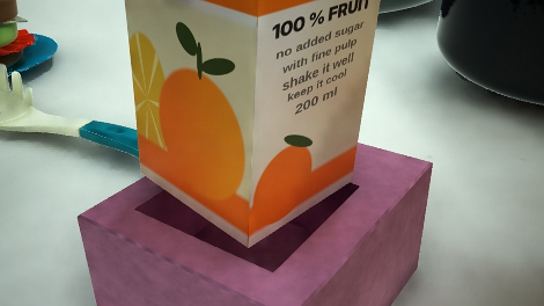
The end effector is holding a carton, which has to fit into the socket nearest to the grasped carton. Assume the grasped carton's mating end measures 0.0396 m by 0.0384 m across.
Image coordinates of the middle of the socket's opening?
(249, 197)
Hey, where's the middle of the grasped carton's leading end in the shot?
(247, 176)
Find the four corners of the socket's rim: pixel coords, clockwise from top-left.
(131, 209), (233, 145), (362, 185), (273, 272)
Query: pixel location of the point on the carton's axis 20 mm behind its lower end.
(249, 105)
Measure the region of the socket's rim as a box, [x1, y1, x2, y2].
[131, 145, 362, 272]
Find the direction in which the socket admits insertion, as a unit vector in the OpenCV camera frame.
[0.03, 0.87, 0.49]
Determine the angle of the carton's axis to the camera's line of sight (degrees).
56.5 degrees
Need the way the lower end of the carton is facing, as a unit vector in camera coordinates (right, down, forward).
[-0.03, 0.84, 0.54]
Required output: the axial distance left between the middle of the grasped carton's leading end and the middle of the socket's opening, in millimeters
3.0 mm
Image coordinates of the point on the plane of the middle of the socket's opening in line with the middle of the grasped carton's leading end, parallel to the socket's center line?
(247, 186)
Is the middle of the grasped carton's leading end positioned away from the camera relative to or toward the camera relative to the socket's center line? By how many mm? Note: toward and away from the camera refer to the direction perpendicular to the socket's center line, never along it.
away, 5.0 mm
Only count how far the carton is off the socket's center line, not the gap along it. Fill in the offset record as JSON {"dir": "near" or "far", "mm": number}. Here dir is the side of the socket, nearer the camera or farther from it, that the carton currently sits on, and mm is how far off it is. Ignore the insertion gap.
{"dir": "far", "mm": 5.0}
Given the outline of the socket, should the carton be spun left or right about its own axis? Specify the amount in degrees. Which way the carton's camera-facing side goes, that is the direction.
right, 8.8 degrees
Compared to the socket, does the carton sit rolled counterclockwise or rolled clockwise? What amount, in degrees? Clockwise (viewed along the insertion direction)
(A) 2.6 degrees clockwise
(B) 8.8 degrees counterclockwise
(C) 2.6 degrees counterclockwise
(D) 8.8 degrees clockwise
D
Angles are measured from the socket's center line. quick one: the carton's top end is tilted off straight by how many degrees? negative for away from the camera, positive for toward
+3.2°
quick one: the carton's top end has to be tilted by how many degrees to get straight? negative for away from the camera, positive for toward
-3.2°
